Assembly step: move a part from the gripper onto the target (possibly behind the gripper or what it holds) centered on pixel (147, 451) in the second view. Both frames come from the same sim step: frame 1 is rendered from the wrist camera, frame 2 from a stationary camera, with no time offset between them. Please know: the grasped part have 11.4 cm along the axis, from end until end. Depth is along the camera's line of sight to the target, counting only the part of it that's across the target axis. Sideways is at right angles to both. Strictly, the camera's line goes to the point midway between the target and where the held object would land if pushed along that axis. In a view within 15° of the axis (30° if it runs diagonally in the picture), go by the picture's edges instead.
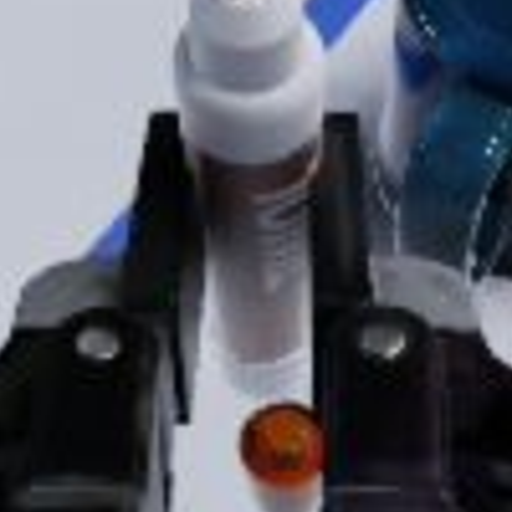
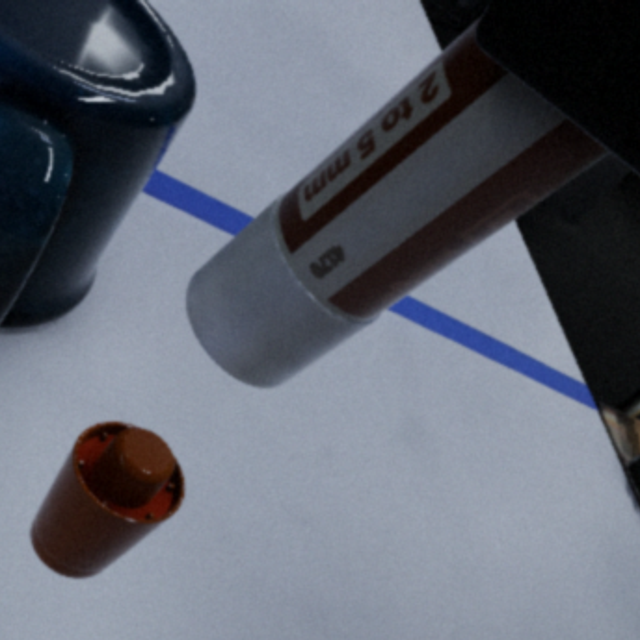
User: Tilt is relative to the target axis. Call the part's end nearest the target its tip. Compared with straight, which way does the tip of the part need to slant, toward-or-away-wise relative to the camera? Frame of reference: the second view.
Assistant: Toward the camera
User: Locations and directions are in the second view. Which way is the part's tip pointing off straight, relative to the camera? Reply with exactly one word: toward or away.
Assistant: away
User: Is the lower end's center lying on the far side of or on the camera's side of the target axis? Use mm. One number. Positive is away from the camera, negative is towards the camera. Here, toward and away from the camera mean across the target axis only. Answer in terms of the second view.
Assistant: -3
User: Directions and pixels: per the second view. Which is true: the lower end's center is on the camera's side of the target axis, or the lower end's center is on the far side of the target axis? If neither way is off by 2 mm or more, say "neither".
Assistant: camera's side
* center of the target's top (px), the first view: (284, 429)
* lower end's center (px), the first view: (264, 351)
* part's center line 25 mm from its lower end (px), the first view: (261, 293)
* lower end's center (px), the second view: (243, 327)
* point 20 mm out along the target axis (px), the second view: (214, 371)
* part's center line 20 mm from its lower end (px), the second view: (352, 240)
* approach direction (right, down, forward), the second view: [-0.59, 0.56, 0.58]
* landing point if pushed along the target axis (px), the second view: (134, 457)
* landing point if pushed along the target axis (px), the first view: (269, 432)
